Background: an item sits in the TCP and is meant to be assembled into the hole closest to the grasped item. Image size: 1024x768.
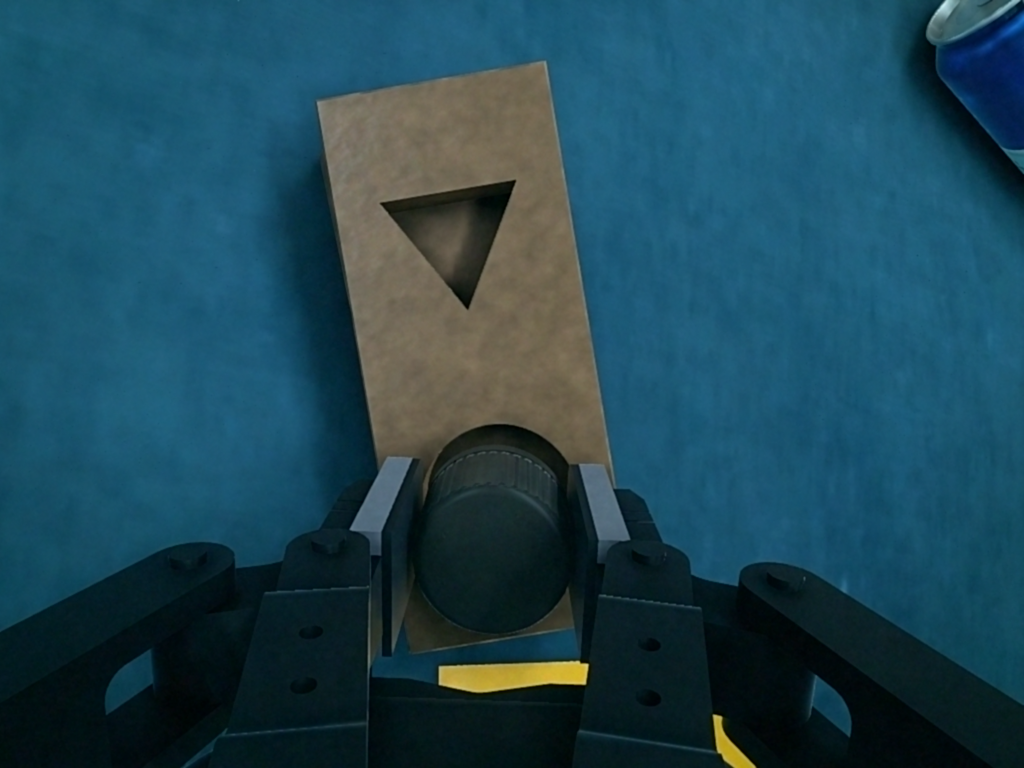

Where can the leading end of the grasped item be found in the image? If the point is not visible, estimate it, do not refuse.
(496, 516)

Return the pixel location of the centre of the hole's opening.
(500, 507)

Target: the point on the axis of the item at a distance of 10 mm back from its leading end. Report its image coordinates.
(494, 539)

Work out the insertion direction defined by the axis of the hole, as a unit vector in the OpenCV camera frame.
[0.01, -0.02, 1.00]

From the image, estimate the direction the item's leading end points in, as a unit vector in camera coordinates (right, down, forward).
[0.02, -0.27, 0.96]

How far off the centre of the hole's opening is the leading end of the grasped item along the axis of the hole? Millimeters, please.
Can't tell exactly from nearly end-on: probably 7 to 25 mm. A side view would help.

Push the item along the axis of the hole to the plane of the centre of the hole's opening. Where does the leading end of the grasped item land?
(498, 506)

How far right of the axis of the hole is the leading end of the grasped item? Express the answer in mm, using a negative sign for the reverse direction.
-1

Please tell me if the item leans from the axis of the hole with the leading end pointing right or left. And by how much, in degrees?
1° right

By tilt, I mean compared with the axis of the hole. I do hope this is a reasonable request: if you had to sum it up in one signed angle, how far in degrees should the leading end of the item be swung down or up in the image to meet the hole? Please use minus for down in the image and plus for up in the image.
-14°

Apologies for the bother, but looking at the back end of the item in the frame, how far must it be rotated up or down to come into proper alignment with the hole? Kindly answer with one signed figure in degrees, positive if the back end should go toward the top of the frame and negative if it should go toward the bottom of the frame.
+14°
